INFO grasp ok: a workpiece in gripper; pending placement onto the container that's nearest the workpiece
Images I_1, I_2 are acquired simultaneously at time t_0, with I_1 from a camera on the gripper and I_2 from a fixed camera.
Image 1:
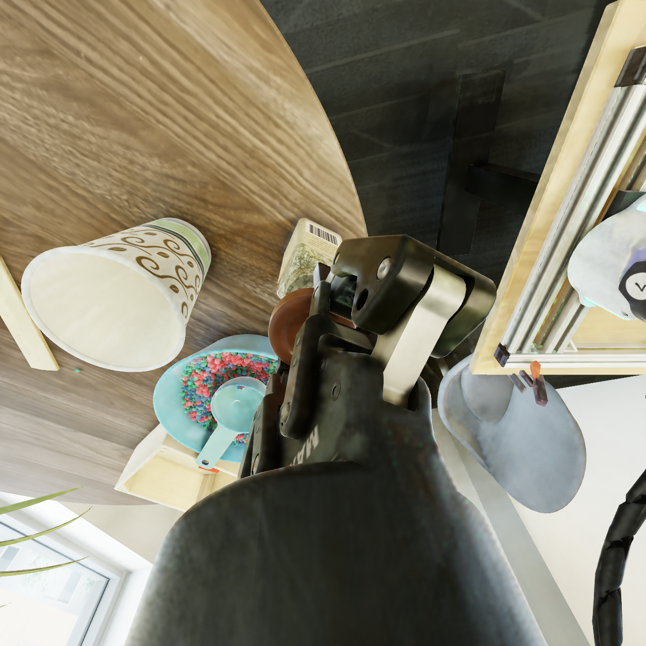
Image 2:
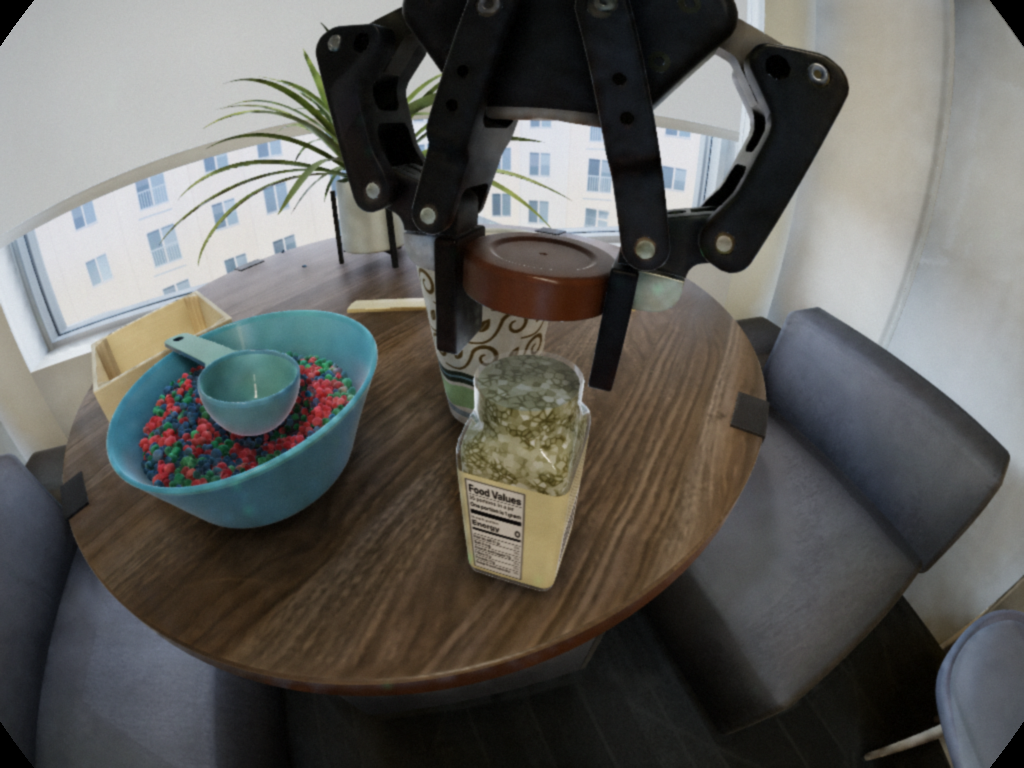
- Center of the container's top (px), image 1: (312, 300)
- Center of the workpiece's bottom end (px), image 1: (311, 325)
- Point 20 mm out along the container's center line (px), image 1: (312, 317)
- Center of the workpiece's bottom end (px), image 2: (538, 288)
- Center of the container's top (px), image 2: (529, 376)
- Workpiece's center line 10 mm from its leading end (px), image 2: (542, 256)
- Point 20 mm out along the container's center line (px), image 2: (531, 322)
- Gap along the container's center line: 31.1 mm
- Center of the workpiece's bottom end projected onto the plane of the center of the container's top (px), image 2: (535, 375)
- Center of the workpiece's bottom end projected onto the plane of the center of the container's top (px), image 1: (311, 297)
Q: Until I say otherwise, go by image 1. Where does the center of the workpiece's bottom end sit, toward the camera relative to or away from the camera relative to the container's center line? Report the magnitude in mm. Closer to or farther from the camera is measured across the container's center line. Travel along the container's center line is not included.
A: Toward, 2.1 mm
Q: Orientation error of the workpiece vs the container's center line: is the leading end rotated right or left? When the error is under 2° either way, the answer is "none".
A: none
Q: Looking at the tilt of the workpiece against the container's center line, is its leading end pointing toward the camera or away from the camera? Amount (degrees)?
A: Away, 5°
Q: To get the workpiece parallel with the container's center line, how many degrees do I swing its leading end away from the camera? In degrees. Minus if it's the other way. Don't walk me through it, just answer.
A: -5
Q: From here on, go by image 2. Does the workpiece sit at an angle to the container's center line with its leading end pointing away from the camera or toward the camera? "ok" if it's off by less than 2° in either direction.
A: ok
